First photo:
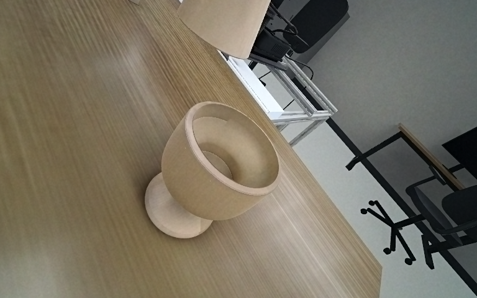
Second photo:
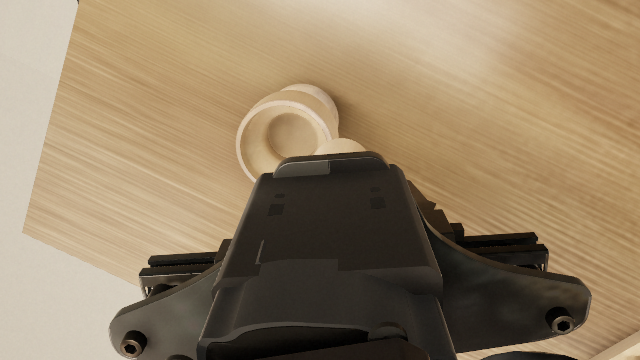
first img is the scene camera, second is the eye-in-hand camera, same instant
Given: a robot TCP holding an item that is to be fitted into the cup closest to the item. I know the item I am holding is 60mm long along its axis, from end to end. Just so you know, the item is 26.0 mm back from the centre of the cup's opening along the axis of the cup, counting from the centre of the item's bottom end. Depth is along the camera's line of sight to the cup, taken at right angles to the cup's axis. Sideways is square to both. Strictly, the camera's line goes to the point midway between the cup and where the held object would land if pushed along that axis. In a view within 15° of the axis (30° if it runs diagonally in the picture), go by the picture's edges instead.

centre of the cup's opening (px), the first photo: (239, 142)
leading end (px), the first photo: (215, 35)
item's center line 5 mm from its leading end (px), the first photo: (222, 19)
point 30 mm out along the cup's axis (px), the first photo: (291, 87)
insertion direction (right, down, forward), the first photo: [-0.57, 0.58, 0.58]
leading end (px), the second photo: (341, 166)
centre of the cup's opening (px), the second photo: (283, 149)
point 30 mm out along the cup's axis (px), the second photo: (270, 171)
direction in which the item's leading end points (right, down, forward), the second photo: [0.05, -0.37, 0.93]
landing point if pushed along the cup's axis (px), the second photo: (345, 147)
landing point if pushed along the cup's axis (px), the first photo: (182, 95)
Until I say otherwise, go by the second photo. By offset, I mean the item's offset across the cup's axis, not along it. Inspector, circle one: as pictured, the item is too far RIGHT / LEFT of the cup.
Right
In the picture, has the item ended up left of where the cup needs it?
No
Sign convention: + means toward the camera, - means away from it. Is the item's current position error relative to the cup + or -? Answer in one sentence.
The error is +.
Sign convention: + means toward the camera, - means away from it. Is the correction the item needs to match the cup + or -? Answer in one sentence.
The correction is -.
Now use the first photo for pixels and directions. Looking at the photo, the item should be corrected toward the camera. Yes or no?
Yes
